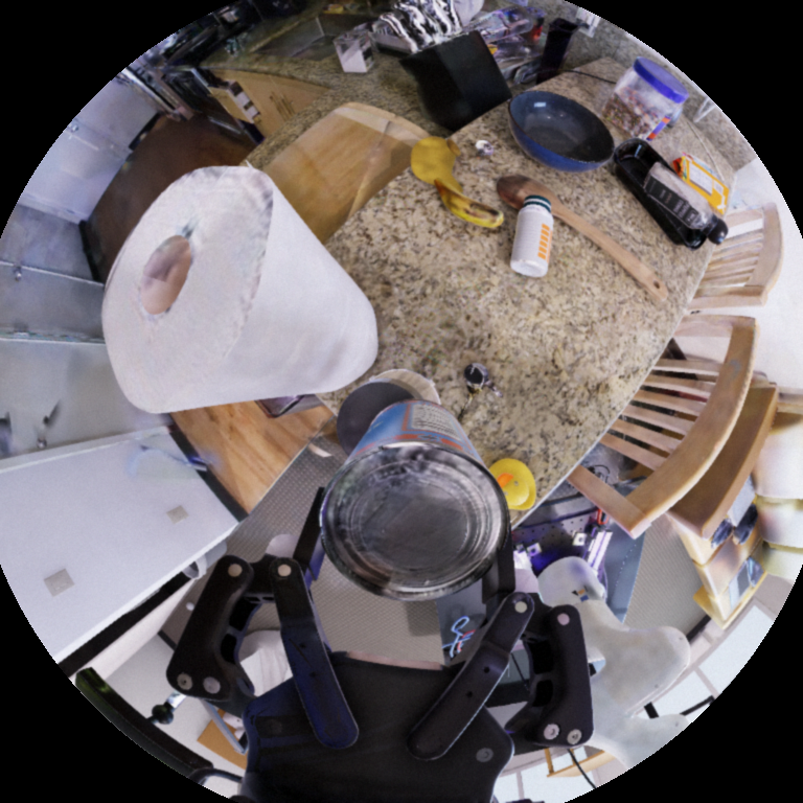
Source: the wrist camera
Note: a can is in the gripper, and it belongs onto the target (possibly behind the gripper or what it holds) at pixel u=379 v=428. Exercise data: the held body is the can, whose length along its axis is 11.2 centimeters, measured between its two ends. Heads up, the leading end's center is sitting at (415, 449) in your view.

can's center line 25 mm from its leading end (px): (415, 461)
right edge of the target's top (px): (426, 429)
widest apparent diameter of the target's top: 92 px
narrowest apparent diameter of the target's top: 89 px
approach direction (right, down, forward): [0.11, -0.07, 0.99]
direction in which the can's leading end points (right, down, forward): [0.05, -0.14, 0.99]
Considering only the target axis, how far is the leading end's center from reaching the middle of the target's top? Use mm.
Unclear from nearly end-on: roughly 8 to 32 mm. A look from the side would settle it.
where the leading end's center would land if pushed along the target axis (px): (416, 445)
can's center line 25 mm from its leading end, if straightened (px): (413, 458)
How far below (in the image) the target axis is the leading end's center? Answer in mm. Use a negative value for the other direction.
13
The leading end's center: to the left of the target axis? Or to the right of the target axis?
right
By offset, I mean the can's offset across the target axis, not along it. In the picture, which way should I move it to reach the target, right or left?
left
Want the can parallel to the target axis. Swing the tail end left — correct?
yes
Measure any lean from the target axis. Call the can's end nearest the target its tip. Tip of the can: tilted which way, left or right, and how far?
3° to the left
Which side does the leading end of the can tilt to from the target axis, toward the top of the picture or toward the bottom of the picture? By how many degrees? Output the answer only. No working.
4° up
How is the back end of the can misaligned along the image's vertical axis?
Tilted down
